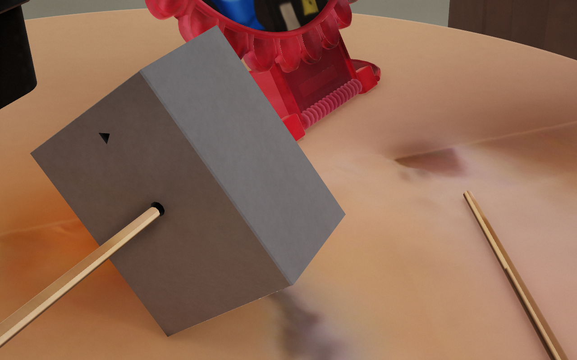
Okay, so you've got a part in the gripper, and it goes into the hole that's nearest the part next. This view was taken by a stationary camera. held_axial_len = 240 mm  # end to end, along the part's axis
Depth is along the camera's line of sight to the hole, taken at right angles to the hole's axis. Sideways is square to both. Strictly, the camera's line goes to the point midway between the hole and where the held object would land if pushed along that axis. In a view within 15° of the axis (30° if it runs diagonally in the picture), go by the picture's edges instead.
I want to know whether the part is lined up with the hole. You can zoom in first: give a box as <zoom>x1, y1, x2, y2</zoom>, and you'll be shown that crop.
<zoom>90, 180, 190, 280</zoom>
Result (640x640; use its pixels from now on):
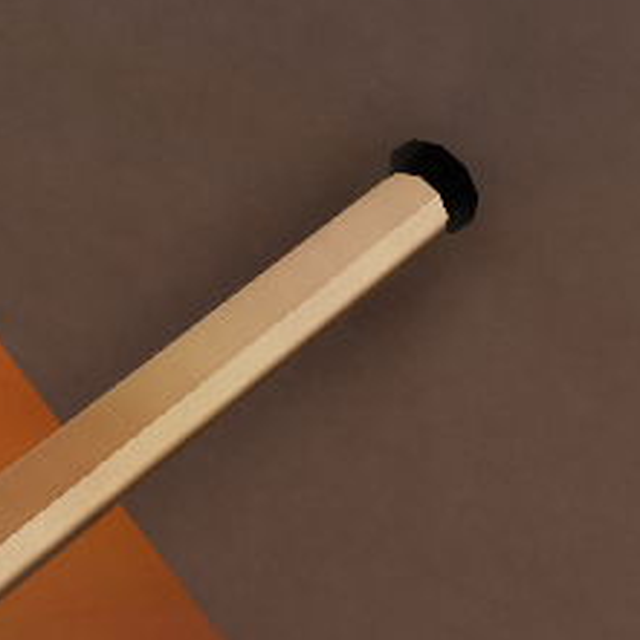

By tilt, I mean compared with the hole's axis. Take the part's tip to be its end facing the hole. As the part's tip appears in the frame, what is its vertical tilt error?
Tip tilted down

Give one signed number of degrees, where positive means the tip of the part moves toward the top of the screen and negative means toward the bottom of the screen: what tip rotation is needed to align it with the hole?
1.6

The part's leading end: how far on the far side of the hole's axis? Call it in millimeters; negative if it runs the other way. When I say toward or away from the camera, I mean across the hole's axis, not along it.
+0.3

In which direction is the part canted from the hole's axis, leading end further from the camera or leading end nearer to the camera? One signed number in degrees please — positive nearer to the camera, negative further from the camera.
-3.0

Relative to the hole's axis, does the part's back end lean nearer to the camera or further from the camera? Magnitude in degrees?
Nearer, 3.0°

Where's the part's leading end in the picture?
(412, 209)

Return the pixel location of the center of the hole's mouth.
(432, 186)

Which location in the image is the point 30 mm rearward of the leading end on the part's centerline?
(39, 505)

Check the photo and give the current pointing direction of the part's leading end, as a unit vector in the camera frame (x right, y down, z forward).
[0.40, -0.40, 0.83]

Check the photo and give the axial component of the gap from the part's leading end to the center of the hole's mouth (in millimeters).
1.8 mm

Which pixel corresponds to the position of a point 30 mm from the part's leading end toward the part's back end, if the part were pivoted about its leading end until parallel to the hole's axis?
(34, 535)

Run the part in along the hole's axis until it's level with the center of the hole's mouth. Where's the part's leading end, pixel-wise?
(432, 192)
